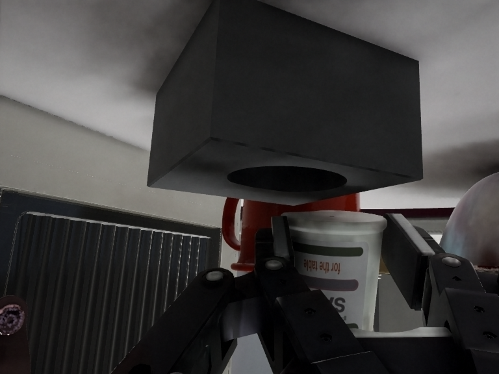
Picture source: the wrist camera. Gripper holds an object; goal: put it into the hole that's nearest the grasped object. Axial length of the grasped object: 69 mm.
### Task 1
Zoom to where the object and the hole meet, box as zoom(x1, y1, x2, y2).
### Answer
zoom(189, 64, 499, 374)
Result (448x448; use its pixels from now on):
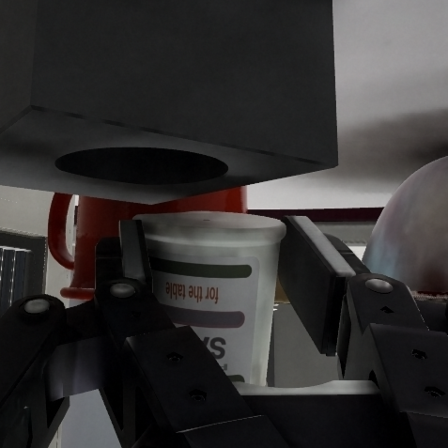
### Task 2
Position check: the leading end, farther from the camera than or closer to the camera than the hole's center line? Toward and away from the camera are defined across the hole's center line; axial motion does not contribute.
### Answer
farther
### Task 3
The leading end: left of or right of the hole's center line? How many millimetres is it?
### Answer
right, 19 mm
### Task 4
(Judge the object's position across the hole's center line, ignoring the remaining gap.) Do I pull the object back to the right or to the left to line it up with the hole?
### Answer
left
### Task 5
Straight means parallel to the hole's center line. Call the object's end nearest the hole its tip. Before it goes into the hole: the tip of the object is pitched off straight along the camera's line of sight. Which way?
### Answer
Toward the lens
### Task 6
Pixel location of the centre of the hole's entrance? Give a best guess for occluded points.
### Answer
(140, 168)
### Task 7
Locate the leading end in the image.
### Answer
(207, 217)
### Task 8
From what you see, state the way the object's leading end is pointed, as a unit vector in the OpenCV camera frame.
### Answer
[0.02, -1.00, -0.06]
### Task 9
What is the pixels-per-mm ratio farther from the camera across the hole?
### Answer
0.8
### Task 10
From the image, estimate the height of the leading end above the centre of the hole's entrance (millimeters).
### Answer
9 mm
